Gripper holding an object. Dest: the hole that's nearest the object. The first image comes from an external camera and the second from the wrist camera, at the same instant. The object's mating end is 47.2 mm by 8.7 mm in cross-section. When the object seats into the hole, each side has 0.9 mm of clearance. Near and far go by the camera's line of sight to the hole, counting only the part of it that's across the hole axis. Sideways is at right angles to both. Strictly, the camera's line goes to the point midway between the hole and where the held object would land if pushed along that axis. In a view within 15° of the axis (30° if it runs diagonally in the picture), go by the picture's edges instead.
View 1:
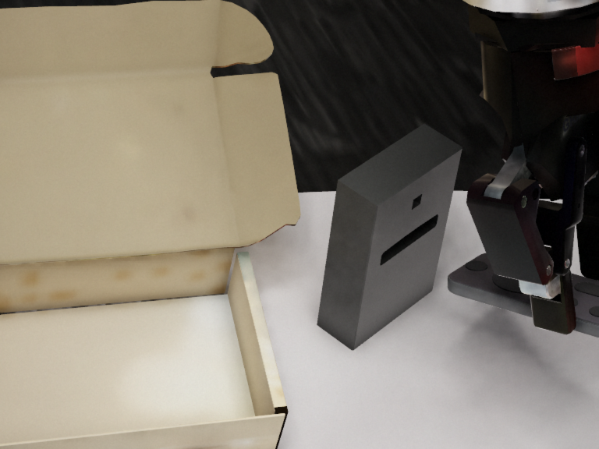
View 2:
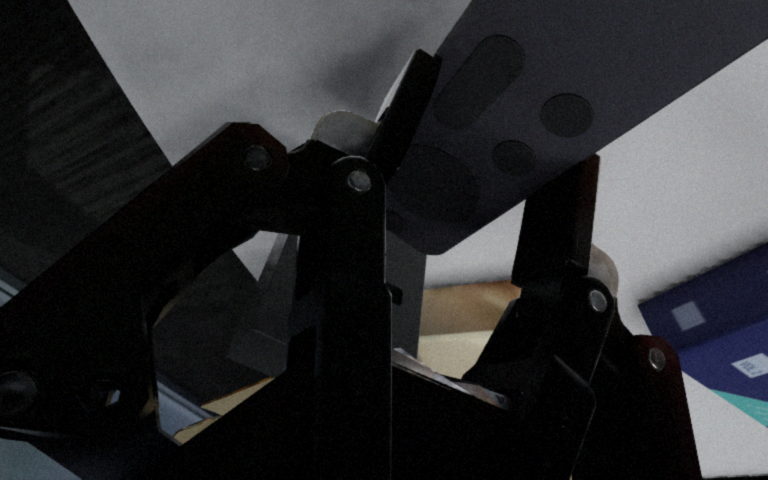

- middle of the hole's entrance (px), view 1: (409, 239)
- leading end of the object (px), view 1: (463, 269)
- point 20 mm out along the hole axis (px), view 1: (438, 258)
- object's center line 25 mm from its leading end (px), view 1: (504, 281)
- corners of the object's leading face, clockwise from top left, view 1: (445, 274), (482, 251), (481, 264), (444, 288)
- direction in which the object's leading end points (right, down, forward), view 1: [-0.80, -0.23, 0.56]
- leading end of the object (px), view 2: (389, 222)
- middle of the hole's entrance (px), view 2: (357, 275)
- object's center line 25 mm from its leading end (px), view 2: (418, 194)
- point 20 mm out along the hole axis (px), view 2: (382, 252)
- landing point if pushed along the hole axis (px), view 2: (347, 264)
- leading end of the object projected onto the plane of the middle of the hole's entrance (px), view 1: (416, 237)

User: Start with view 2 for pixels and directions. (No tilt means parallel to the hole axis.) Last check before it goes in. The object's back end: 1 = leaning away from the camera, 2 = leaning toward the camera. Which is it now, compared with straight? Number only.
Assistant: 2

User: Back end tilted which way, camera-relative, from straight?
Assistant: Toward the camera.

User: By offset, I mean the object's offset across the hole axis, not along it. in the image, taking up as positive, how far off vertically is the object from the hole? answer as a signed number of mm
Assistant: +7.0 mm

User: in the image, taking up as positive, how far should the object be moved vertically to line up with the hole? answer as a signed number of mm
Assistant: -7.0 mm

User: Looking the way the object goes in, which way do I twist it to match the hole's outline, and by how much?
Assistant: Counterclockwise, 11°

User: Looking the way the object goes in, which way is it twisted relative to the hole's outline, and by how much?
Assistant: Clockwise, 11°

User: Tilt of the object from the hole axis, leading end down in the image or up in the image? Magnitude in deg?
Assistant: 1° up

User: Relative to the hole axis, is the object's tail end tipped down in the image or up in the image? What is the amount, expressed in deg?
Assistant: 1° down

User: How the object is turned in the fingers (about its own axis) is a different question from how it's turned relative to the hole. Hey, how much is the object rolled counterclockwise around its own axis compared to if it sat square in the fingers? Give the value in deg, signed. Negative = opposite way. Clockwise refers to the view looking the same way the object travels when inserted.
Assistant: -11

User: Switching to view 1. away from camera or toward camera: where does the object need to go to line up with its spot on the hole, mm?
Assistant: toward camera, 6.5 mm
